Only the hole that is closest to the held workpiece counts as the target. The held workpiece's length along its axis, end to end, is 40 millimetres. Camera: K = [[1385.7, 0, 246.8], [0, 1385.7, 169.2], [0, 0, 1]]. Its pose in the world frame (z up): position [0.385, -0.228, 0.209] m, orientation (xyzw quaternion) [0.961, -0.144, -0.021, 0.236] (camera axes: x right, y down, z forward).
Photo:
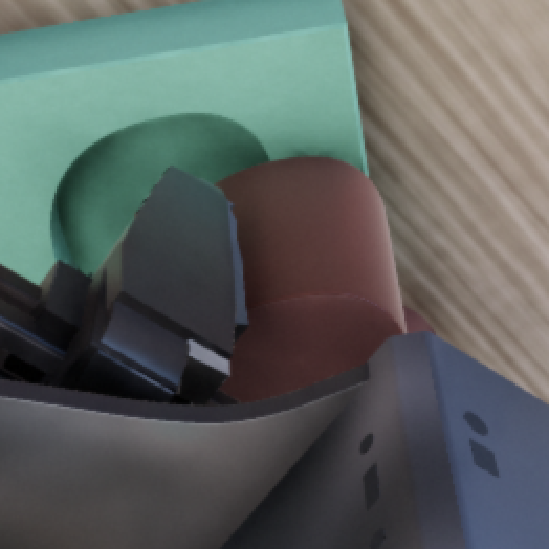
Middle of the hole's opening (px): [166, 230]
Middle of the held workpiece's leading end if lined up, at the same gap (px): [165, 235]
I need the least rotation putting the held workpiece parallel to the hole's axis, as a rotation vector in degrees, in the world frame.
[1, 0, 0]
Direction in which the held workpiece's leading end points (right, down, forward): [-0.02, -0.45, 0.89]
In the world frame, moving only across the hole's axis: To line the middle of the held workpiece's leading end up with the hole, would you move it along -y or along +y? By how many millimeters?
+y, 10.3 mm
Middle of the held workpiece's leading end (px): [279, 263]
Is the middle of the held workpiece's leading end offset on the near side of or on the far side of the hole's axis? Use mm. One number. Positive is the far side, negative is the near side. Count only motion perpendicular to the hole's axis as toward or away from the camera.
+5.6
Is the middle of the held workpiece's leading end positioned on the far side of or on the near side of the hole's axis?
Far side
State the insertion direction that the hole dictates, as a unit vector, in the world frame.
[0.00, 0.00, -1.00]
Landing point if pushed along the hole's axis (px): [279, 257]
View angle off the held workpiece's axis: 30.8°
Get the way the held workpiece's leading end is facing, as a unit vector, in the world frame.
[0.00, -0.01, -1.00]
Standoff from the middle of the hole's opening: 1.8 mm
